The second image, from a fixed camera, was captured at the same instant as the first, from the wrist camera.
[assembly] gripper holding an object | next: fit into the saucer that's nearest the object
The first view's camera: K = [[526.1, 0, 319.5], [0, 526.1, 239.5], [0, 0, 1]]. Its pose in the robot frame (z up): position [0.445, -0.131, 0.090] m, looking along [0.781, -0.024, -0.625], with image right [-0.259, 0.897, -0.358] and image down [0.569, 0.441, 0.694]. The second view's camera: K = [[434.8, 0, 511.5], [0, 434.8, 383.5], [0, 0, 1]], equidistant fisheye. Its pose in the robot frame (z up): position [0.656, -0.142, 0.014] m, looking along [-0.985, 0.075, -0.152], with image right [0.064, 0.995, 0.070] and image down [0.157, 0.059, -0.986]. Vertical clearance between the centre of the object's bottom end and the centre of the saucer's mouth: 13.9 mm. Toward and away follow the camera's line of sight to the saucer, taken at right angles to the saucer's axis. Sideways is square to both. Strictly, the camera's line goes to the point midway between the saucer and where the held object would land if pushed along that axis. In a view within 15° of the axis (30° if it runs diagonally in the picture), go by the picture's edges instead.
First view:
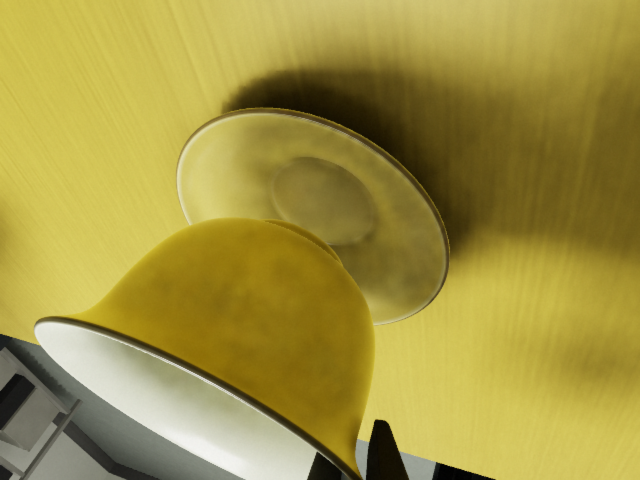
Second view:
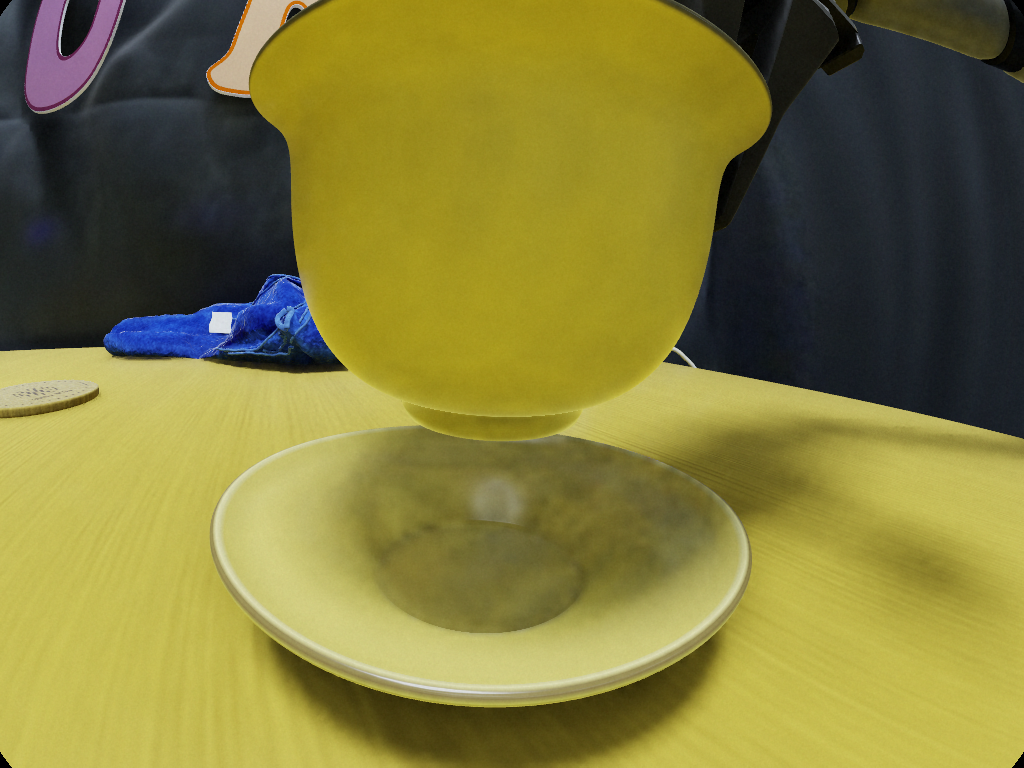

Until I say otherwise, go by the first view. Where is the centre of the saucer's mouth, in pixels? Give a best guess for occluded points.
(303, 236)

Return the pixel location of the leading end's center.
(294, 255)

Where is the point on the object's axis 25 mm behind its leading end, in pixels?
(256, 324)

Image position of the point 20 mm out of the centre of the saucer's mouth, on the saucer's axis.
(278, 281)

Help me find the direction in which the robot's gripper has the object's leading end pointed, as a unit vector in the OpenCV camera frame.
[0.39, -0.75, 0.53]

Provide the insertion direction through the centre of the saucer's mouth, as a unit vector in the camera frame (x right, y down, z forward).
[0.36, -0.69, 0.62]

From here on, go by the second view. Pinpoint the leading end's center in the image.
(491, 408)

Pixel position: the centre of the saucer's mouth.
(483, 490)

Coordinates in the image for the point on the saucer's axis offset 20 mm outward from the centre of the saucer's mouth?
(490, 383)

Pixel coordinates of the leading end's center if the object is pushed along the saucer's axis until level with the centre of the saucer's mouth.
(487, 476)

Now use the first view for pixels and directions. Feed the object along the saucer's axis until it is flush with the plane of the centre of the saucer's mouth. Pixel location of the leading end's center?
(311, 224)

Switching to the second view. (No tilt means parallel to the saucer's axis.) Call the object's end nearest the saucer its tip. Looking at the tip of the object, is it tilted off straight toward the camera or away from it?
Away

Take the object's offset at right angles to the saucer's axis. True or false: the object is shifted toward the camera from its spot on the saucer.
False

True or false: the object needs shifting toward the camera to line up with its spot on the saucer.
True

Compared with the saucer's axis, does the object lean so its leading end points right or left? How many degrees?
0°
